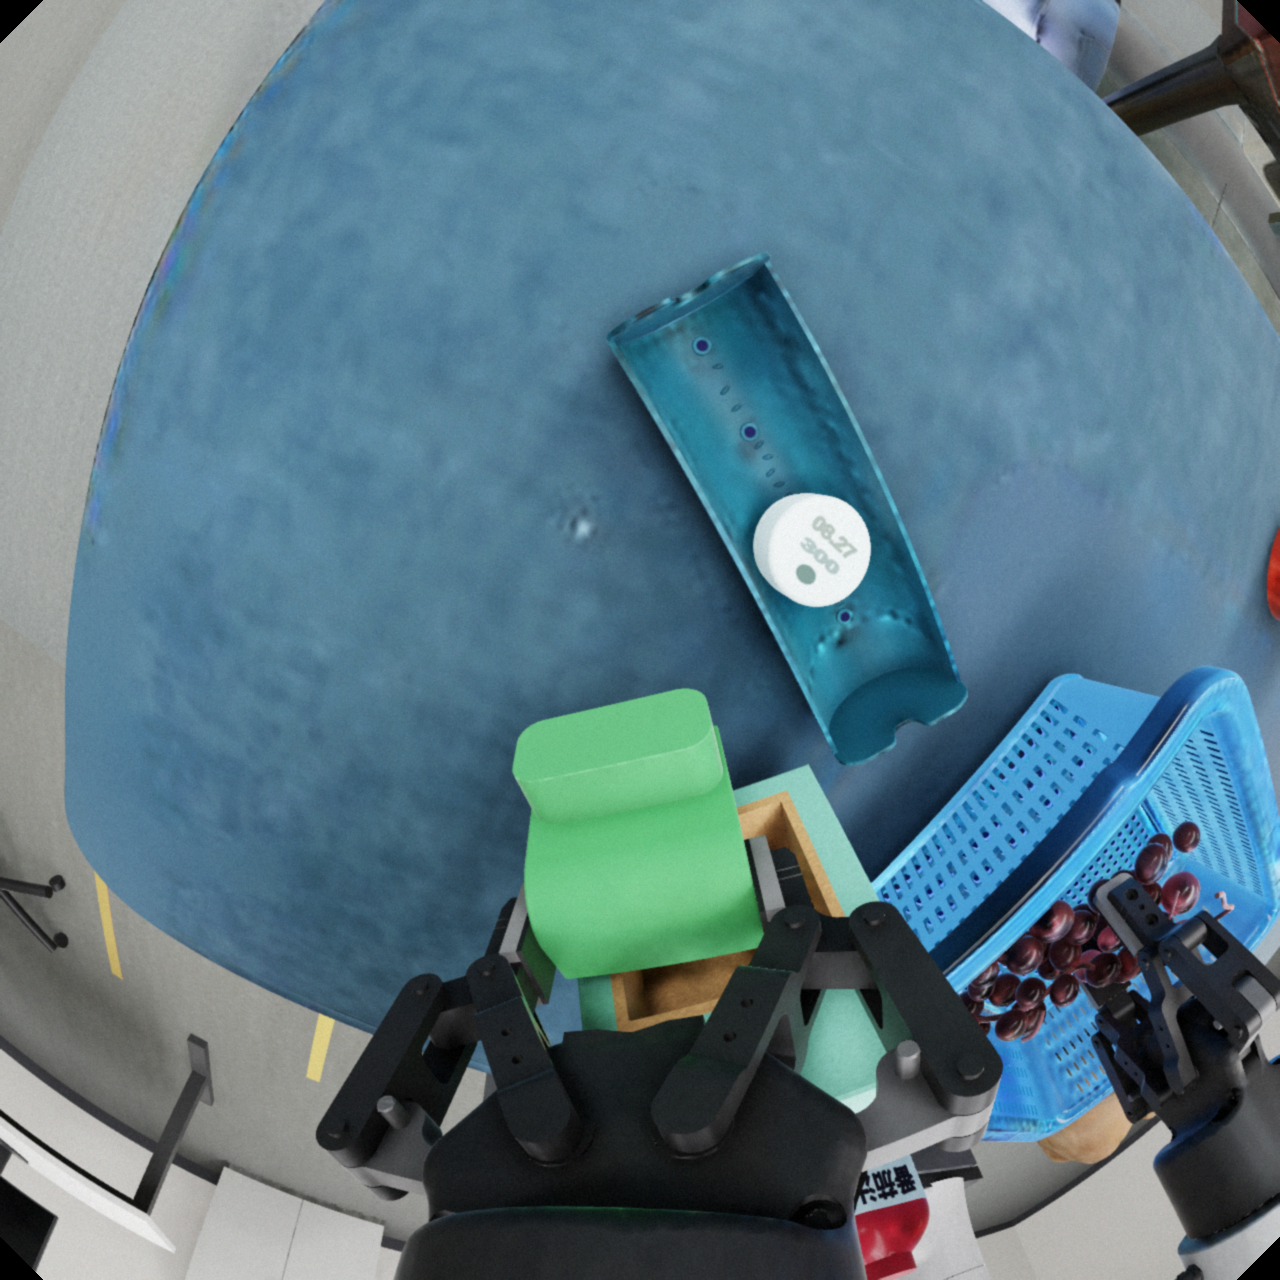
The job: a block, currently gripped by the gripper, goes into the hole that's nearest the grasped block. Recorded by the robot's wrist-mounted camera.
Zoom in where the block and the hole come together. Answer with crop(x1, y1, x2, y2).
crop(420, 610, 1010, 1200)
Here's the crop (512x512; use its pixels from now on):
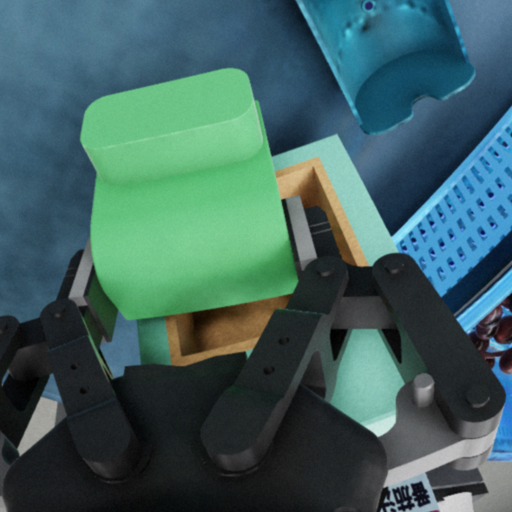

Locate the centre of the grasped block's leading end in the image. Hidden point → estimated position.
(205, 238)

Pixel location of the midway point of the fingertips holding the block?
(199, 239)

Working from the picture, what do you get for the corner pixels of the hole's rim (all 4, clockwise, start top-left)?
(160, 213), (312, 165), (371, 299), (181, 356)

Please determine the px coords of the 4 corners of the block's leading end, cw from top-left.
(131, 193), (272, 163), (300, 291), (125, 320)

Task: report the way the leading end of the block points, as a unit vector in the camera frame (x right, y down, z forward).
[0.25, 0.82, 0.51]

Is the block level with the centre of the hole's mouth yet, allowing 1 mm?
no

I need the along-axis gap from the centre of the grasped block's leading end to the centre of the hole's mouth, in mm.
5.6 mm

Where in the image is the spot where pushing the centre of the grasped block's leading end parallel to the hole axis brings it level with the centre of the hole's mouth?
(209, 246)

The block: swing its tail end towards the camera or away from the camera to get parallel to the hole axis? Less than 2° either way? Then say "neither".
neither

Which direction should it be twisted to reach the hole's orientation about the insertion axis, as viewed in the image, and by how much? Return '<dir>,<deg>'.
counterclockwise,6

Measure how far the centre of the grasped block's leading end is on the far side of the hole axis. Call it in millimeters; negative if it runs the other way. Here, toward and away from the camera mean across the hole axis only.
+12.5

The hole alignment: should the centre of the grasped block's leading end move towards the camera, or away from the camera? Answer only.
towards
